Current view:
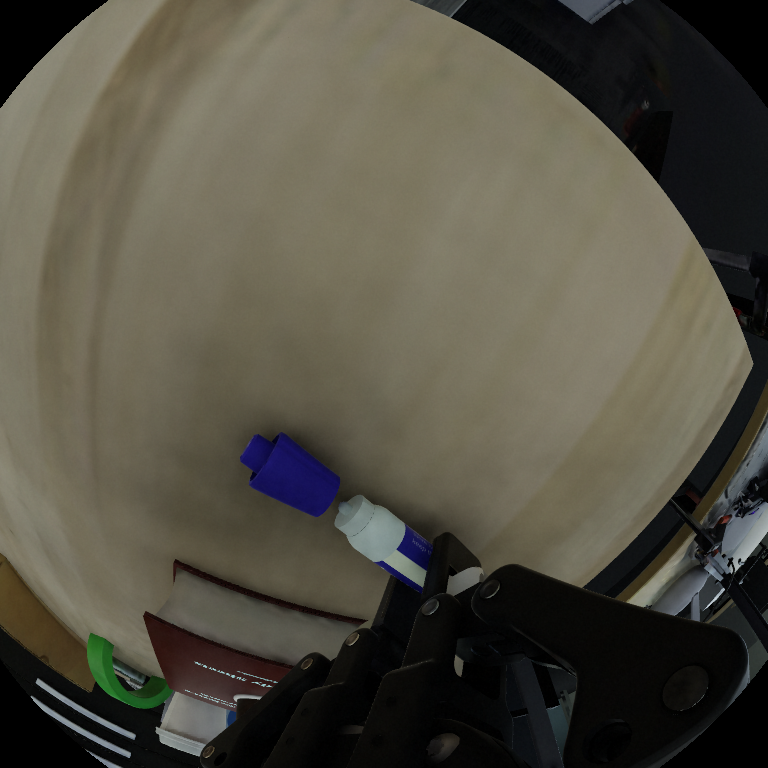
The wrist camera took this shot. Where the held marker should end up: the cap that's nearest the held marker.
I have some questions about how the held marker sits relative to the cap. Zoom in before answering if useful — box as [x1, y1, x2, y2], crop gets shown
[280, 440, 450, 610]
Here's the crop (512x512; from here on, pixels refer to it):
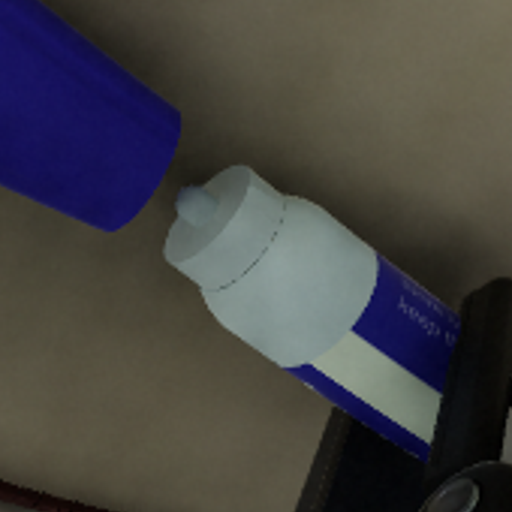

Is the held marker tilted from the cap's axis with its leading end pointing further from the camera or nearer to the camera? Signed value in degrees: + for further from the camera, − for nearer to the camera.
3

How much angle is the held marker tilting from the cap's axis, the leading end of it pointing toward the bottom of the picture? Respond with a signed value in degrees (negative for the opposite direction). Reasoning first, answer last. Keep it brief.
Leading end at (180, 192)
30 mm back along its center line: (373, 340)
If it were straight, that would be at (389, 301)
The difference has a component of 41.8 px toward the bottom of the picture
At about 8.36 px/mm, that's 41.8 / 8.36 = 5.0 mm
Its tail end leans asin(5.0 / 30) = 10° that way, so its leading end points toward the top of the picture
So: -10

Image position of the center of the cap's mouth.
(138, 168)

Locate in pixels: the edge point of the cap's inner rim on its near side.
(158, 180)

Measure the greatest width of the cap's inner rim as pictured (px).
130 px

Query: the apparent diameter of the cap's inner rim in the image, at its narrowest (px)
44 px

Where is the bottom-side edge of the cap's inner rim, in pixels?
(105, 225)

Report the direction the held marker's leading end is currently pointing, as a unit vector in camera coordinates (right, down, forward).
[-0.69, -0.70, -0.18]

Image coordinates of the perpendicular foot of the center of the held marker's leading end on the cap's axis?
(181, 192)

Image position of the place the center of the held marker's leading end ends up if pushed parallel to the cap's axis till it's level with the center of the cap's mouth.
(137, 168)

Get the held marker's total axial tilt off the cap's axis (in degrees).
10 degrees
